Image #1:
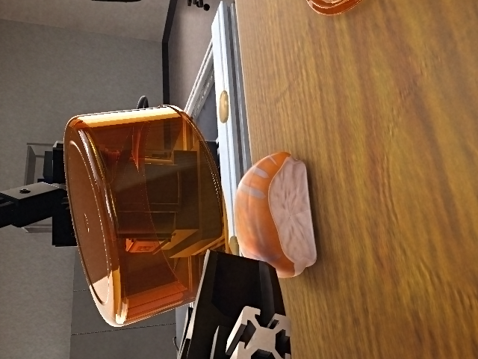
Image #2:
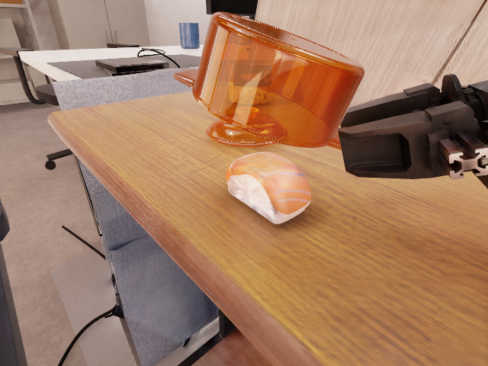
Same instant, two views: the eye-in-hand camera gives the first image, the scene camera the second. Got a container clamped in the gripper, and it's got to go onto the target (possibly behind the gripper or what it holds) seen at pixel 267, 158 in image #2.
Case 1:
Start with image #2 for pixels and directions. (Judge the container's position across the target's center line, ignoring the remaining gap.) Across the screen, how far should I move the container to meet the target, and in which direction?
3.3 mm to the right

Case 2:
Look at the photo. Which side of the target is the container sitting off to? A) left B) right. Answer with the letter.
A

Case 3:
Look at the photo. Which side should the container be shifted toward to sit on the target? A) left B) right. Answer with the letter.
B

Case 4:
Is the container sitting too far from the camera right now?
Yes

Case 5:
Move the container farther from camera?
No

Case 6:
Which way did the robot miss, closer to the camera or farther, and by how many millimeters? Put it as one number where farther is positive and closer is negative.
+5.2 mm

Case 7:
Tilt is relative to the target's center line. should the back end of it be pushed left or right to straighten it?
left

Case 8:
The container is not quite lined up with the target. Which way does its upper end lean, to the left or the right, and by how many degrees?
To the right, 17°

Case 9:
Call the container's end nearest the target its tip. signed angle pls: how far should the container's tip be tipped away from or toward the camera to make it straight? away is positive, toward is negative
-3°

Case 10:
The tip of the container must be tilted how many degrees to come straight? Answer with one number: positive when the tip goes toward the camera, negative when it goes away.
+3°
